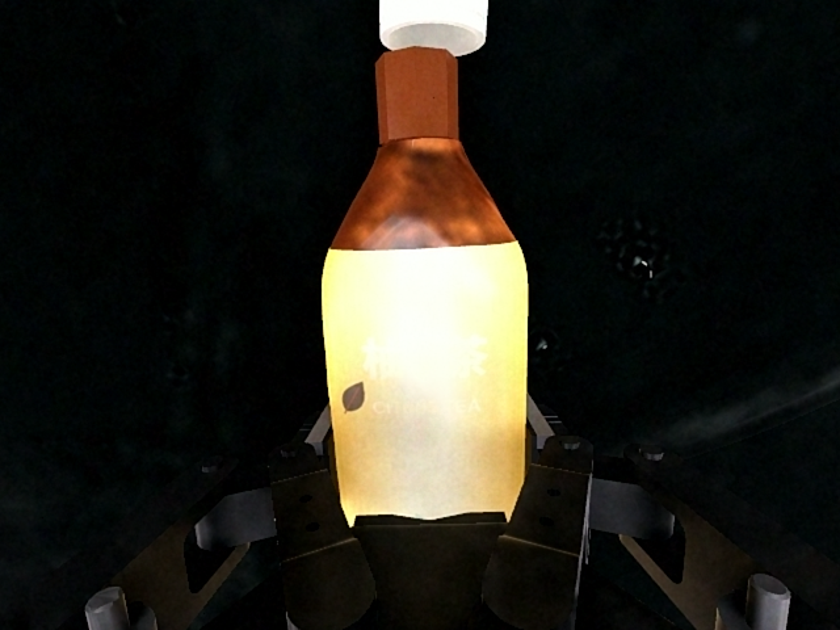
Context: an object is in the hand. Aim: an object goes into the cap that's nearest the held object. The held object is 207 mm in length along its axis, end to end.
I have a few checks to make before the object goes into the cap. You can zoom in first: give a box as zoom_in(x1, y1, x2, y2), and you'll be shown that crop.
zoom_in(250, 0, 590, 340)
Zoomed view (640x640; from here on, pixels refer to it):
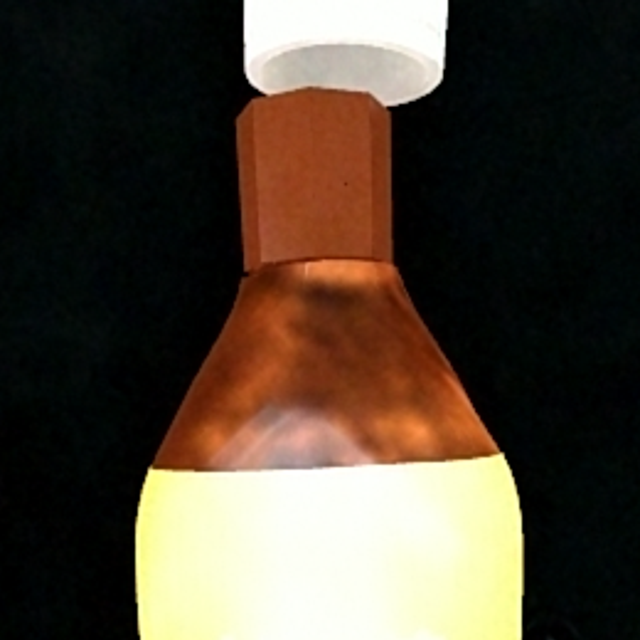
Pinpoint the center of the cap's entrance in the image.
(343, 77)
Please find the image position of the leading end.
(312, 115)
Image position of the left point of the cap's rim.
(259, 75)
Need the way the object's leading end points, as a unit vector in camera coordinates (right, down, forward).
[-0.04, -0.97, -0.25]
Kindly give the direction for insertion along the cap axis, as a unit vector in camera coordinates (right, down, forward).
[0.02, -0.96, -0.26]
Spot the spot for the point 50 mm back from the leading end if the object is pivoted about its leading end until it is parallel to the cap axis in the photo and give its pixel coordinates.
(307, 450)
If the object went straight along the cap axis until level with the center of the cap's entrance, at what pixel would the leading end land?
(313, 81)
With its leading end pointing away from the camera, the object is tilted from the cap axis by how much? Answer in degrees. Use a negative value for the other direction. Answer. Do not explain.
1
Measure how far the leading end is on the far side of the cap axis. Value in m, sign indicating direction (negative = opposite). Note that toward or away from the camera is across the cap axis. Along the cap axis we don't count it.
0.002
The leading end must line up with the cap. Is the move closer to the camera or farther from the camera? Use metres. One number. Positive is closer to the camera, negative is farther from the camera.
0.002
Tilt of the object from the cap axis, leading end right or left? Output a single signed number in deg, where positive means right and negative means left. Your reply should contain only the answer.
-4
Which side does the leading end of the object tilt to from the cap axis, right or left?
left
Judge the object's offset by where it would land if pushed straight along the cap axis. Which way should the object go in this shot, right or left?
It should go right.
